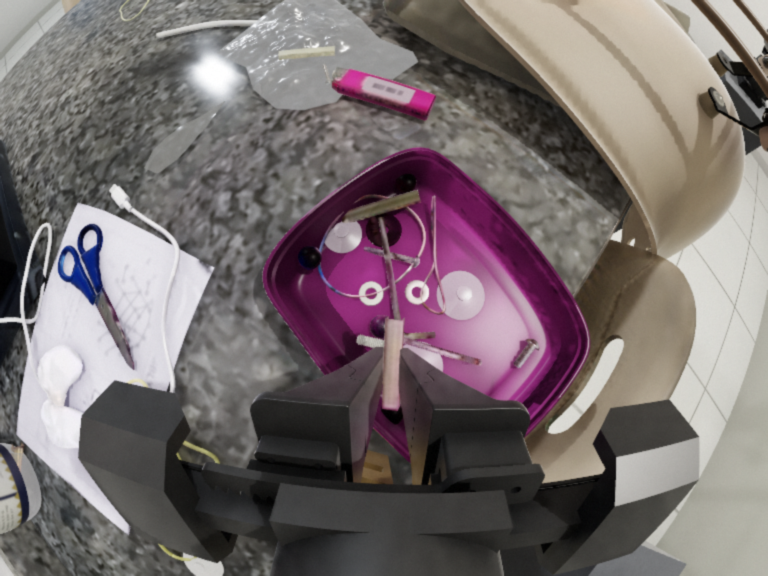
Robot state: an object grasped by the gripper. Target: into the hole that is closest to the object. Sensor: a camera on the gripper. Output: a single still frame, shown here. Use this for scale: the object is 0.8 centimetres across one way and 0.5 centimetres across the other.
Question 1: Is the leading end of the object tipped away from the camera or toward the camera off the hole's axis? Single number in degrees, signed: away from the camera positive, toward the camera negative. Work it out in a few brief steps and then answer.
If it were straight, the object would be seen about 83° from end-on
It's seen about 59° from end-on
Its tail end leans 83 - 59 = 24° toward the camera, so its leading end points away from the camera
So: 24
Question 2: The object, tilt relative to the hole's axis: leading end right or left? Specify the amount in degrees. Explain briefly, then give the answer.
Leading end at (390, 407)
30 mm back along its center line: (393, 351)
If it were straight, that would be at (409, 350)
The difference has a component of 14.1 px left
At about 2.09 px/mm, that's 14.1 / 2.09 = 6.7 mm
Its tail end leans asin(6.7 / 30) = 13° that way, so its leading end points right
So: 13° right
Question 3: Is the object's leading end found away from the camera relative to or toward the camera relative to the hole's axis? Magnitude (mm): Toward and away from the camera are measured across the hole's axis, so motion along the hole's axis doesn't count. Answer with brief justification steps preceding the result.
Leading end at (390, 407), hole at (371, 466)
Gap along the axis ≈ 32.9 mm
Pushed straight in, it lands at (370, 467)
Its miss has a component of 1.2 px toward the camera
Scale that way ≈ 0.57 px/mm
Offset = 1.2 / 0.57 = 2.1 mm
So: 2.1 mm toward
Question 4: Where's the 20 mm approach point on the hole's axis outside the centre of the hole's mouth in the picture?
(383, 431)
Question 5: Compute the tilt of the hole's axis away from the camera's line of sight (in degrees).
73
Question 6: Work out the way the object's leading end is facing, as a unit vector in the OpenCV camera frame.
[-0.03, 0.98, 0.19]
